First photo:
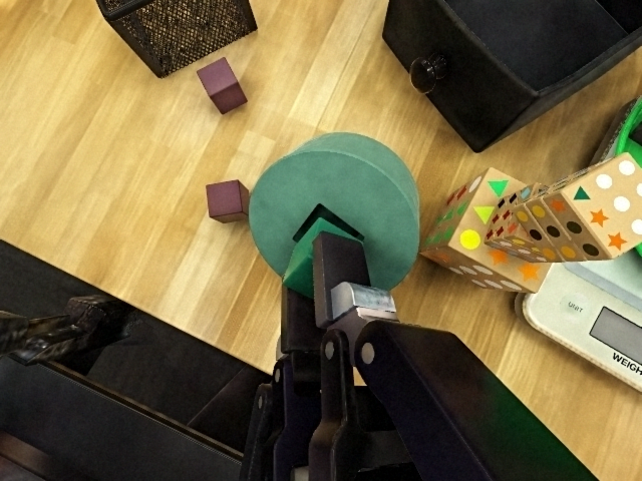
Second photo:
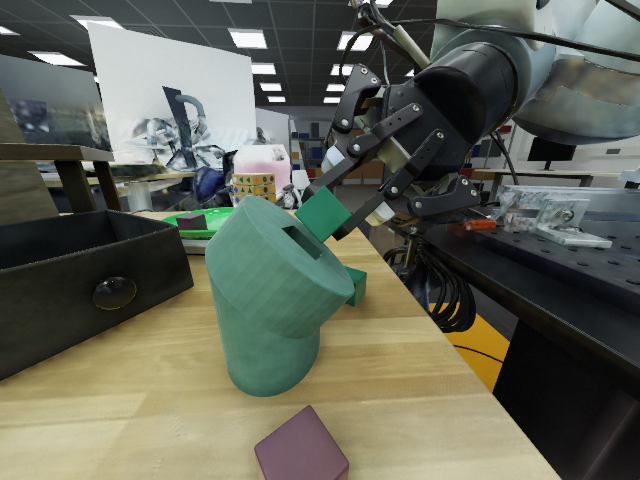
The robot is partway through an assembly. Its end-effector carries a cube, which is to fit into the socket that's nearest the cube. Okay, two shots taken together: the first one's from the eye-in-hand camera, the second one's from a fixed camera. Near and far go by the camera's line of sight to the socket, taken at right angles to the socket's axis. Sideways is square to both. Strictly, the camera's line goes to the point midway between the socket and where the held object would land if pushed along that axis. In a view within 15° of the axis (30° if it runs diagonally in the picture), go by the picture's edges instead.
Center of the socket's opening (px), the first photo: (326, 238)
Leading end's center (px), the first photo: (328, 244)
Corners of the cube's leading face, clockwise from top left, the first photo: (319, 215), (364, 241), (335, 268), (294, 245)
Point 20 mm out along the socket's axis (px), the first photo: (314, 260)
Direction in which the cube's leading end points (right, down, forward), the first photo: [0.17, -0.68, 0.71]
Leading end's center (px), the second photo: (308, 230)
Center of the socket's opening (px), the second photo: (304, 241)
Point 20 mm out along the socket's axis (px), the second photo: (324, 219)
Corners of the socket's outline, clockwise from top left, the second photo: (280, 228), (293, 225), (323, 252), (316, 261)
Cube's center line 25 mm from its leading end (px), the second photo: (336, 204)
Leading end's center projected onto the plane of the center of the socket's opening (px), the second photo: (301, 238)
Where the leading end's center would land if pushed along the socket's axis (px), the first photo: (332, 236)
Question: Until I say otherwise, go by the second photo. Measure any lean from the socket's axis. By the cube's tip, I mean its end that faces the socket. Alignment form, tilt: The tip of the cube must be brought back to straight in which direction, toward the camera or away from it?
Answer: The tip must be brought back 11° away from the camera.
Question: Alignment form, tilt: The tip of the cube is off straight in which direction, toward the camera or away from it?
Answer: The tip is off straight by 11° toward the camera.
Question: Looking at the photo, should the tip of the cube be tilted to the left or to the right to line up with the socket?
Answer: To the right.
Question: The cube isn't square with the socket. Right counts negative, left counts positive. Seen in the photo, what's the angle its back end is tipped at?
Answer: -6°
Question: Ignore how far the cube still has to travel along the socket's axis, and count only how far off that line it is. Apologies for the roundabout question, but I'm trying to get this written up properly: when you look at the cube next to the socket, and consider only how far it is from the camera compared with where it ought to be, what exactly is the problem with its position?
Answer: It's too far from the camera
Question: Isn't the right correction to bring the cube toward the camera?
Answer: Yes
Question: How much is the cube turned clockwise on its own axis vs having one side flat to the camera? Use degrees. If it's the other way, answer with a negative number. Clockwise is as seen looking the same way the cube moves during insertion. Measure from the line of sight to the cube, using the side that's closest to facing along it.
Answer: 6
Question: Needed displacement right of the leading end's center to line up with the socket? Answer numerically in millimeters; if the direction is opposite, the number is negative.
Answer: 2.9
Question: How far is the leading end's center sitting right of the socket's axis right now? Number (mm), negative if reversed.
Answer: -2.9
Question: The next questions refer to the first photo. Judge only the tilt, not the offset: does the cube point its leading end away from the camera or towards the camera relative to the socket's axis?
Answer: Towards
